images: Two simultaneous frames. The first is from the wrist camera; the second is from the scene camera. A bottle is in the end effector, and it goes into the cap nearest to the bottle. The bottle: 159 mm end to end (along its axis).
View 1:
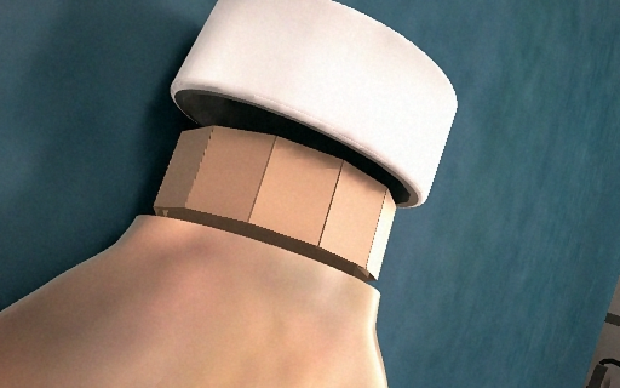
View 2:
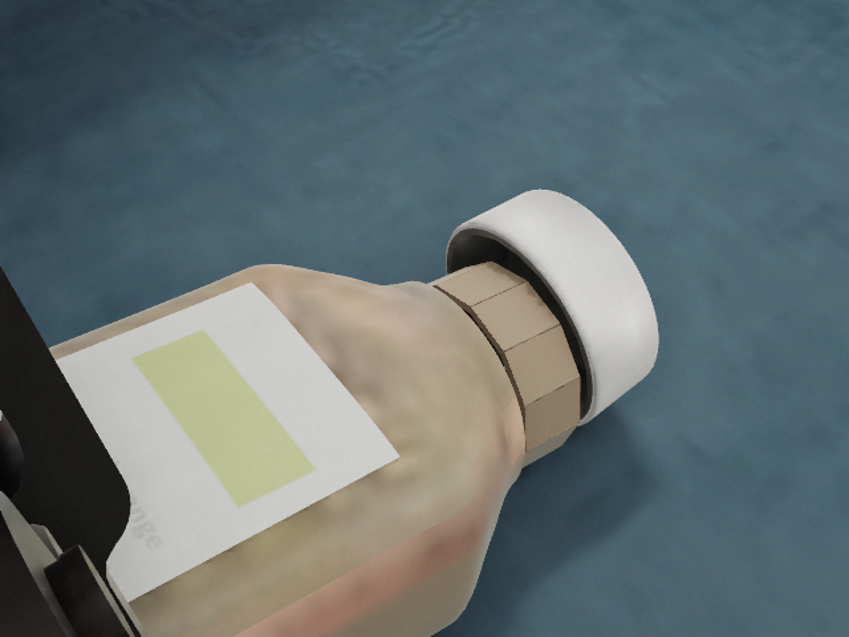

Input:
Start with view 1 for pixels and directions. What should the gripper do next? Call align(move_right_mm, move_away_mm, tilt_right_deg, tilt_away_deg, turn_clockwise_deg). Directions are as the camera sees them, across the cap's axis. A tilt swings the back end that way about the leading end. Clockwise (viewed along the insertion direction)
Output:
align(-0.2, -3.8, -6, 7, 0)
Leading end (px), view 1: (286, 177)
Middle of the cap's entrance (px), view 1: (295, 154)
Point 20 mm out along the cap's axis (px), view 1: (242, 276)
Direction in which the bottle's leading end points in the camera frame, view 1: [0.28, -0.93, 0.25]
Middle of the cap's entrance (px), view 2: (515, 328)
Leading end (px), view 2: (512, 355)
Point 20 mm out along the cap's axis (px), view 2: (425, 385)
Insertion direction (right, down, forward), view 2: [0.80, -0.48, 0.37]
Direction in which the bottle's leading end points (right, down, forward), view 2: [0.81, -0.36, 0.46]
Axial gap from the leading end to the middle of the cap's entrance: 3.2 mm
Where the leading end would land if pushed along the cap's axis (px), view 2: (525, 346)
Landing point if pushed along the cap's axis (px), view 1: (294, 159)
